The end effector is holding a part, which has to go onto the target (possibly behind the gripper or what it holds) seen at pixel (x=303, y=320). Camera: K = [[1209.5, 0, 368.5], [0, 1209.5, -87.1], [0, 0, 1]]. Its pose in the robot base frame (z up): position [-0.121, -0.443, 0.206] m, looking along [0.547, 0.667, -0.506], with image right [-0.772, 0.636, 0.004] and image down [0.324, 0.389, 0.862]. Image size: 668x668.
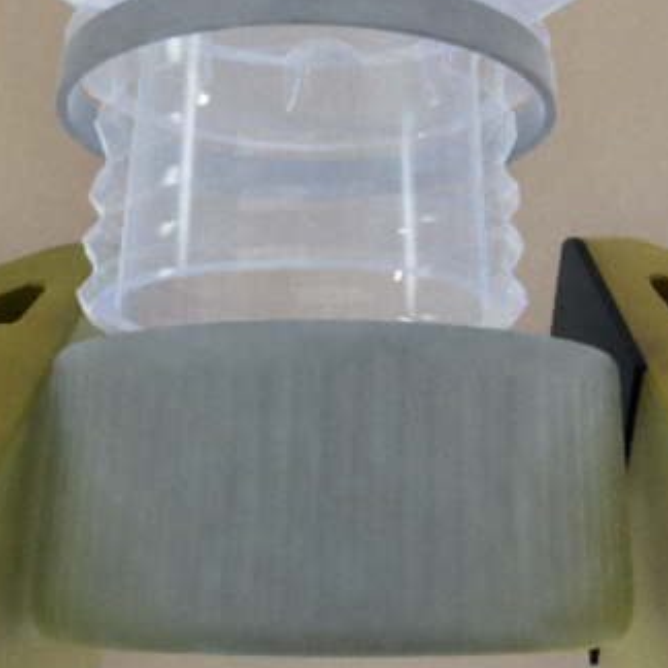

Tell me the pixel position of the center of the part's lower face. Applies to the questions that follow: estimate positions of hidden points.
[337, 368]
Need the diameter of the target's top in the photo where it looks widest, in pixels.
452 px
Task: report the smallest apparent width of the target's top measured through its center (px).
99 px
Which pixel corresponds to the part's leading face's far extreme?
[333, 401]
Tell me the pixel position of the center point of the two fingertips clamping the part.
[338, 285]
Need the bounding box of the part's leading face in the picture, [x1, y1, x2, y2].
[56, 319, 618, 401]
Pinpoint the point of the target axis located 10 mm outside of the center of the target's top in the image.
[299, 492]
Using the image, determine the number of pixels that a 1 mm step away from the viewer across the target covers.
3.4
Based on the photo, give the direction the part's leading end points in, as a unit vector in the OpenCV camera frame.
[0.01, -0.88, 0.47]
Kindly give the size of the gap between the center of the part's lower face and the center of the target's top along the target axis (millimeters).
2.9 mm
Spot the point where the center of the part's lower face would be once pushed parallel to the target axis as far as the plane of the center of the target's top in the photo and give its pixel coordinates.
[337, 320]
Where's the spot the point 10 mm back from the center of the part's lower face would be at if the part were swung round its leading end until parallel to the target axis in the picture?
[335, 547]
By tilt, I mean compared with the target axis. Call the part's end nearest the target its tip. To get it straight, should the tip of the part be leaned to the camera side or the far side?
Lean it 2° to the far side.
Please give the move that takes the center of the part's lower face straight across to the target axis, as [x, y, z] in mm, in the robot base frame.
[1.8, -1.4, 0.0]
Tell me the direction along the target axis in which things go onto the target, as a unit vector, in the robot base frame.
[0.00, 0.00, -1.00]
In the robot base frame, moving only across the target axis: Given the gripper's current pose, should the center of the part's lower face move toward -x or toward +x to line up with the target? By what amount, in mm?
+x, 1.8 mm
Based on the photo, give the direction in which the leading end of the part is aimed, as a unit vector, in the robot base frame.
[-0.03, -0.02, -1.00]
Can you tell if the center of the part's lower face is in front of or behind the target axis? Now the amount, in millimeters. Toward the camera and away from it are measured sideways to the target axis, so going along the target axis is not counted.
In front, 0.1 mm
